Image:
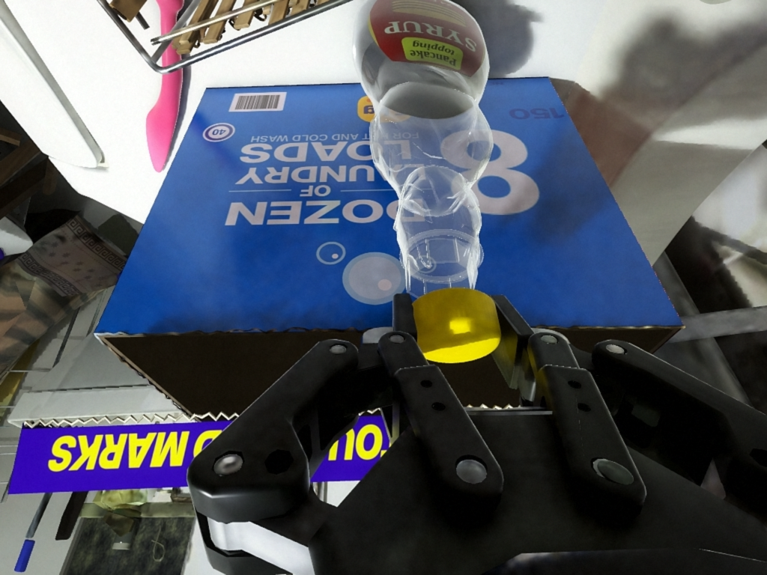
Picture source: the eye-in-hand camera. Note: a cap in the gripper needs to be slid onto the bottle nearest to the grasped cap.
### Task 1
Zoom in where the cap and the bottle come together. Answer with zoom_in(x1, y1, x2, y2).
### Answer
zoom_in(390, 260, 530, 400)
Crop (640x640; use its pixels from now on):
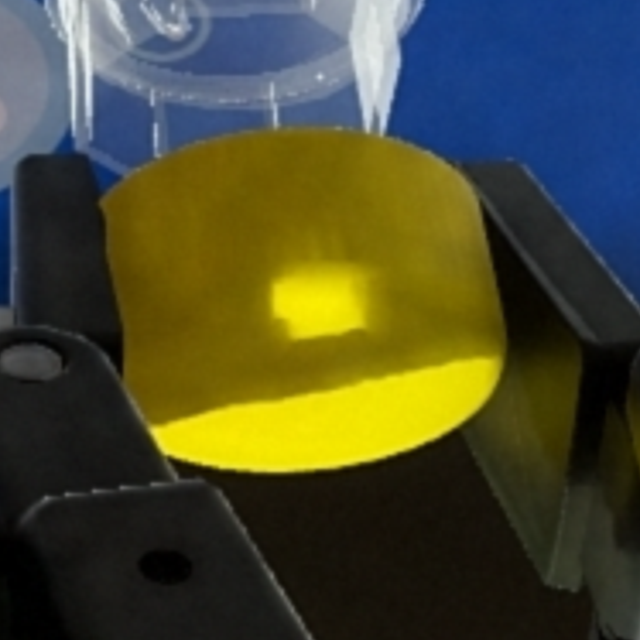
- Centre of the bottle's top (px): [233, 107]
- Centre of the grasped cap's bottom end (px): [278, 235]
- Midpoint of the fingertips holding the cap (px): [259, 242]
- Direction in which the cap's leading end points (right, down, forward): [-0.02, -0.81, 0.58]
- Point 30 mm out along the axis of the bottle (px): [267, 407]
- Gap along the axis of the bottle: 10.0 mm
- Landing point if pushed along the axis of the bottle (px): [267, 144]
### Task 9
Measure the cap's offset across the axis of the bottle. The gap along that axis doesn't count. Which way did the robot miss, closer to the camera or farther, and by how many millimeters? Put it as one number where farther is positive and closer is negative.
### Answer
+6.4 mm
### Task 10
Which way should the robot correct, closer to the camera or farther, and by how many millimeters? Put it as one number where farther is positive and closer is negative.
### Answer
-6.4 mm
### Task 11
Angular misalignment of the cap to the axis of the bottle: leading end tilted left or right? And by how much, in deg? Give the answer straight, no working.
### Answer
Left, 0.6°
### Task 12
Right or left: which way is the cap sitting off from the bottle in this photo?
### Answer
right
